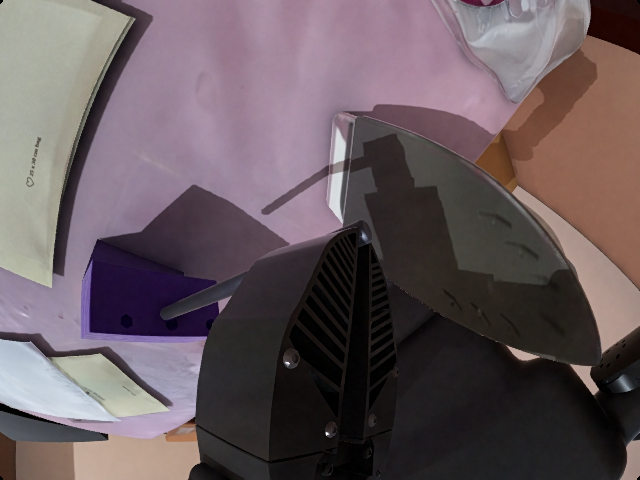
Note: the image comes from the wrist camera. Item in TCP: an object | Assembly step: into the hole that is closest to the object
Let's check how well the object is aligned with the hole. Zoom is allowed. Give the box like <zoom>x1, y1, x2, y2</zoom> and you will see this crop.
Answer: <zoom>110, 260, 210, 360</zoom>
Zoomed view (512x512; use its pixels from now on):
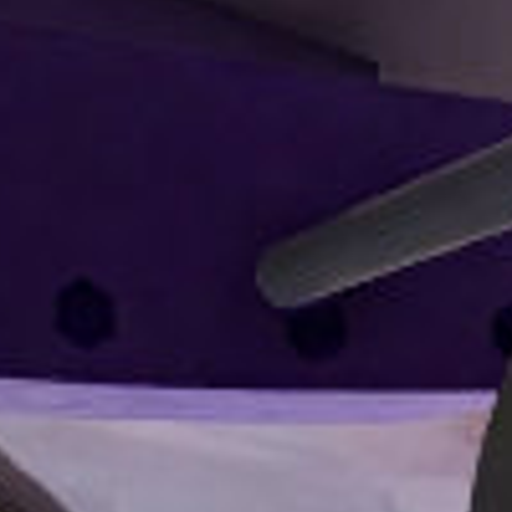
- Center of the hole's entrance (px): (316, 328)
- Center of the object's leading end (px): (281, 276)
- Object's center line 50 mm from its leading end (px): (480, 195)
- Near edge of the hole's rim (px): (287, 339)
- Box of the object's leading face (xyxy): [253, 245, 308, 307]
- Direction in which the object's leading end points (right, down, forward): [-0.81, 0.36, 0.47]
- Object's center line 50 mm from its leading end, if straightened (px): (474, 196)
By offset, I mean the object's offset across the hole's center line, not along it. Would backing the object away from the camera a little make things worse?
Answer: No
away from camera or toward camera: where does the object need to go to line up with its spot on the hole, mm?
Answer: away from camera, 6.5 mm
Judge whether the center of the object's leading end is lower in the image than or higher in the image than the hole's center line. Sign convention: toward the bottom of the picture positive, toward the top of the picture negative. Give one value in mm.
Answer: -7.8
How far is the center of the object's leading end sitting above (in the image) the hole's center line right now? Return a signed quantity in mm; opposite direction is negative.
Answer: 7.8
